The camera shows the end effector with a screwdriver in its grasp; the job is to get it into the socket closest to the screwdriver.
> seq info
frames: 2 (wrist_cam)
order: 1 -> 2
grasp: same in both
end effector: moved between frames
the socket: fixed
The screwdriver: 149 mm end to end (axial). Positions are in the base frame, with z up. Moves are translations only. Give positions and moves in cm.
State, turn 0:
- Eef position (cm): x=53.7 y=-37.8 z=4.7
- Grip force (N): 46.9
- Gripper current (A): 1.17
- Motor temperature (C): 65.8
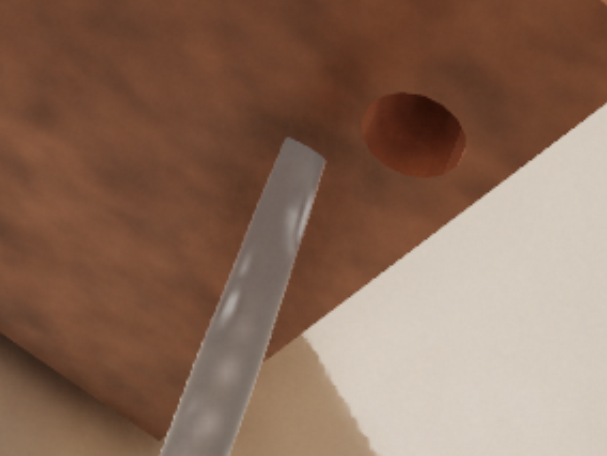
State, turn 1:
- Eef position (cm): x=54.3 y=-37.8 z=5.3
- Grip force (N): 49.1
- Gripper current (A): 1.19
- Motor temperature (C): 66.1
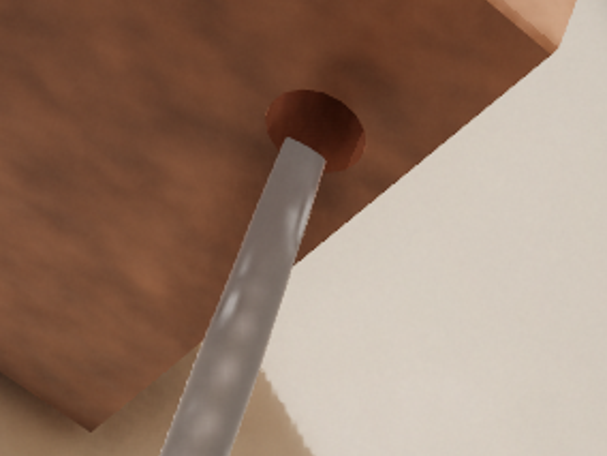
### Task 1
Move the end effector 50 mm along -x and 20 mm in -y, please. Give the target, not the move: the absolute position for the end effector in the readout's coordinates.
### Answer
x=49.3 y=-39.8 z=5.3
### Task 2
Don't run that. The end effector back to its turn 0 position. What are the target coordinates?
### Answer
x=53.7 y=-37.8 z=4.7
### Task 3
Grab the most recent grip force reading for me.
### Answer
49.1 N
